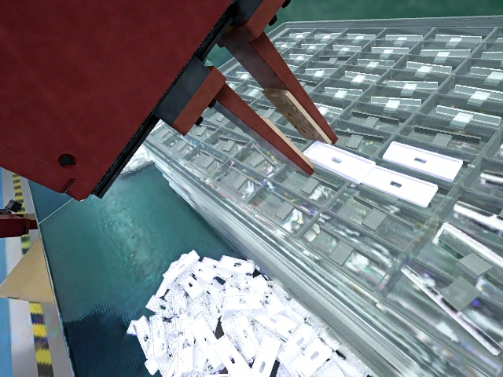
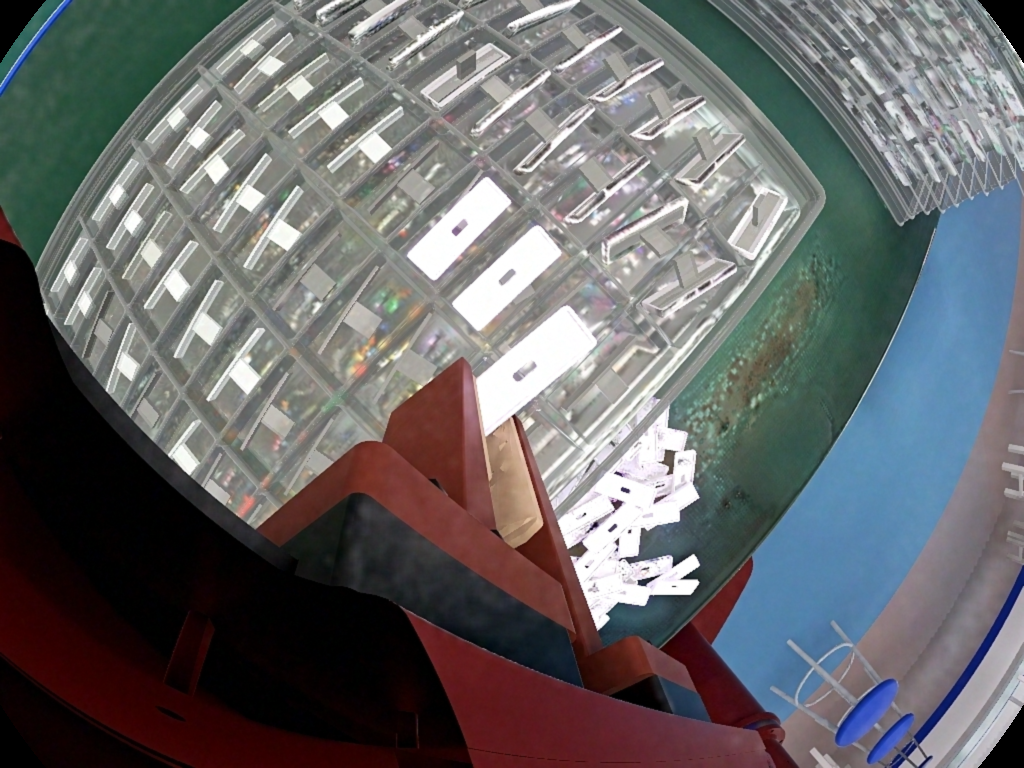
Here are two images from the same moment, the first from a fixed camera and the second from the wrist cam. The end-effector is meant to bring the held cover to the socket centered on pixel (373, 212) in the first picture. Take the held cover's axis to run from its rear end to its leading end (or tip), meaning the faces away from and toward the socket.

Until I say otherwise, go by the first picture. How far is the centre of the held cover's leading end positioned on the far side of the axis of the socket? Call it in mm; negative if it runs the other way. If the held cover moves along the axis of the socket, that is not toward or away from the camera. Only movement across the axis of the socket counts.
13
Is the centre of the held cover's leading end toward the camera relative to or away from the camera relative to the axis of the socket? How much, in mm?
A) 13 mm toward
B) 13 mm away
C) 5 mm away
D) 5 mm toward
B
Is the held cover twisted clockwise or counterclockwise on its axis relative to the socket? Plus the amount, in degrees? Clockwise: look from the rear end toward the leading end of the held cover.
clockwise, 5°
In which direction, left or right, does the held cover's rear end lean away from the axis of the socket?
left
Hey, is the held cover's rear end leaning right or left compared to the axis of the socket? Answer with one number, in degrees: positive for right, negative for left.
-6
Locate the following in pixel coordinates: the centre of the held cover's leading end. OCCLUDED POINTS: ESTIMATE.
(336, 162)
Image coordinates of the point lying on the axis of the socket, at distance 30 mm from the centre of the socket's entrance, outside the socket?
(373, 170)
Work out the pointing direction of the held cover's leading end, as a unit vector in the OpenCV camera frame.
[0.42, 0.64, 0.65]
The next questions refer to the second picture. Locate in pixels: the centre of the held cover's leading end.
(524, 370)
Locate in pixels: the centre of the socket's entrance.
(563, 324)
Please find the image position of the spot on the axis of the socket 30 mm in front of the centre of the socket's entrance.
(589, 314)
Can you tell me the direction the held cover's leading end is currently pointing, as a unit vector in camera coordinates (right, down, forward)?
[-0.08, -0.16, 0.98]
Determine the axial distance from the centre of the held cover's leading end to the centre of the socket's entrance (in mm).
25 mm
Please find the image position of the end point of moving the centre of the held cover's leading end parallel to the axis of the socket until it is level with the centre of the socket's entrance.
(515, 368)
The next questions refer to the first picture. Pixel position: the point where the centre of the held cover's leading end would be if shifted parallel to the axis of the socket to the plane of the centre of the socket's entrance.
(341, 194)
